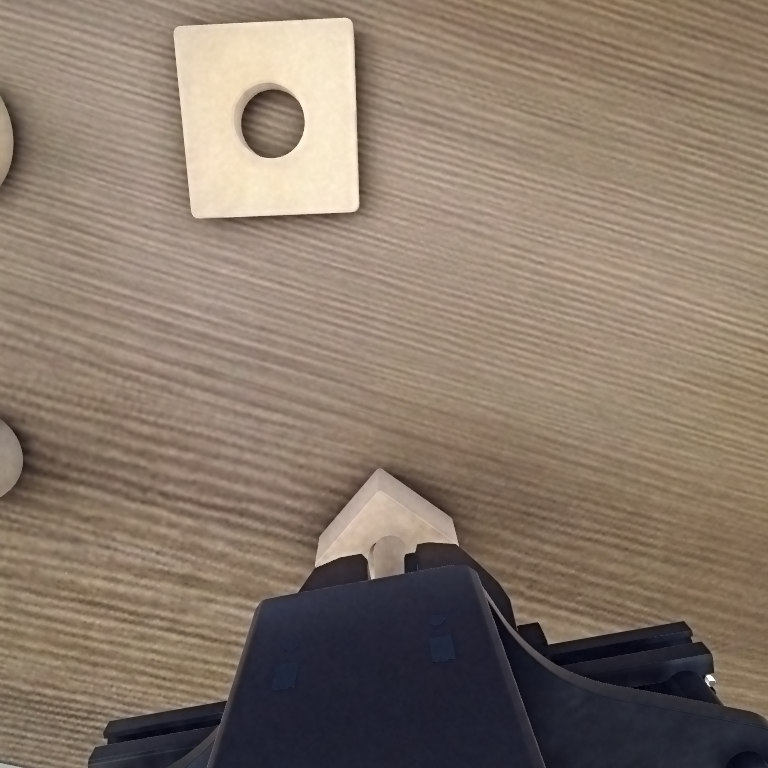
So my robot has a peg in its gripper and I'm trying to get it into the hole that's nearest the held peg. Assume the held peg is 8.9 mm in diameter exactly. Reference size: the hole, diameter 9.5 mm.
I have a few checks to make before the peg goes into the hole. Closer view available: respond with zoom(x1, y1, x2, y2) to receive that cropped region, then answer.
zoom(300, 430, 460, 590)
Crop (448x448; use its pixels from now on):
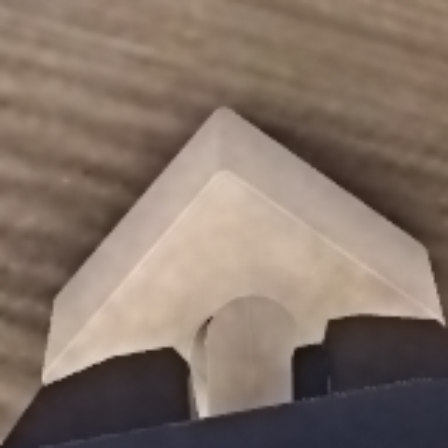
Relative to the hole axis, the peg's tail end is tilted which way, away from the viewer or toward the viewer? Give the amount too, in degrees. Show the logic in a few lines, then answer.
Leading end at [252, 335]
10 mm back along its center line: [256, 385]
If it were straight, that would be at [255, 390]
The difference has a component of 5.5 px toward the viewer
At about 9.92 px/mm, that's 5.5 / 9.92 = 0.6 mm
Its tail end leans asin(0.6 / 10) = 3° that way, so its leading end points away from the viewer
Answer: 3° toward
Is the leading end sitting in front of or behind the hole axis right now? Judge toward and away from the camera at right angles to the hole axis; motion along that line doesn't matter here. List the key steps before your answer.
Leading end at [252, 335], hole at [238, 355]
Gap along the axis ≈ 9.1 mm
Pushed straight in, it lands at [250, 290]
Its miss has a component of 63.7 px toward the viewer
Scale that way ≈ 8.98 px/mm
Offset = 63.7 / 8.98 = 7.1 mm
Answer: in front
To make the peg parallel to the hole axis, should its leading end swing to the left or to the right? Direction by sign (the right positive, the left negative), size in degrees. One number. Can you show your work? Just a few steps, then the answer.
Leading end at [252, 335]
10 mm back along its center line: [256, 385]
If it were straight, that would be at [255, 390]
The difference has a component of 1.9 px to the right
At about 11.08 px/mm, that's 1.9 / 11.08 = 0.2 mm
Its tail end leans asin(0.2 / 10) = 1° that way, so its leading end points to the left
Answer: 1
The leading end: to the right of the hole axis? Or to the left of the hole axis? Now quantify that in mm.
1.4 mm right
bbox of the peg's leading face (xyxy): [205, 292, 298, 378]
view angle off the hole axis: 29°
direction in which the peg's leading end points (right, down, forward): [-0.03, -0.20, 0.98]
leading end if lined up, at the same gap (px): [240, 402]
